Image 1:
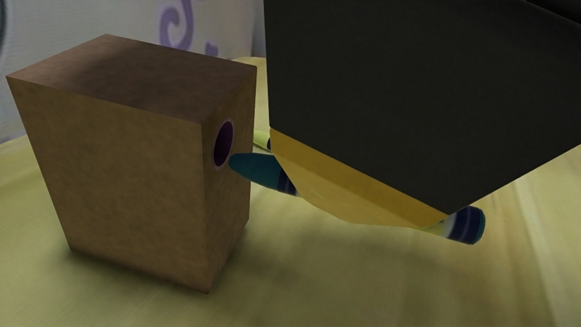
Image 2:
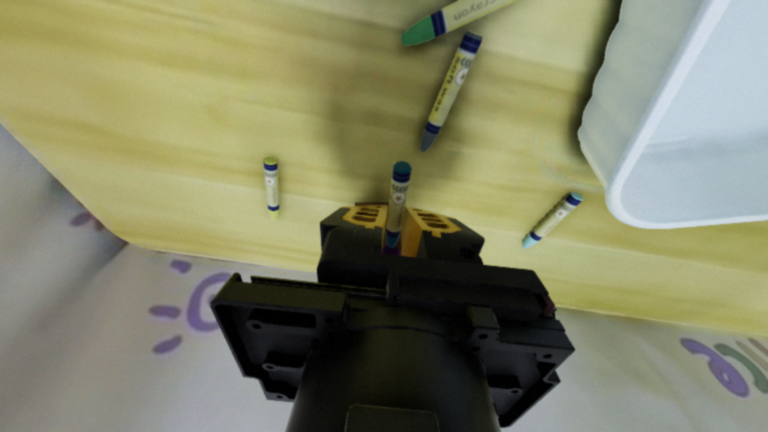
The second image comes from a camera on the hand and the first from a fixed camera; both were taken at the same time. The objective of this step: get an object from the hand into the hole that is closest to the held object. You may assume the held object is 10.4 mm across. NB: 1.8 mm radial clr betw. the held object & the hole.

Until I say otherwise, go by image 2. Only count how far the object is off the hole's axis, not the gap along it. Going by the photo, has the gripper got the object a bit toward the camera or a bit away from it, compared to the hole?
A bit away from the camera, 4.8 mm.
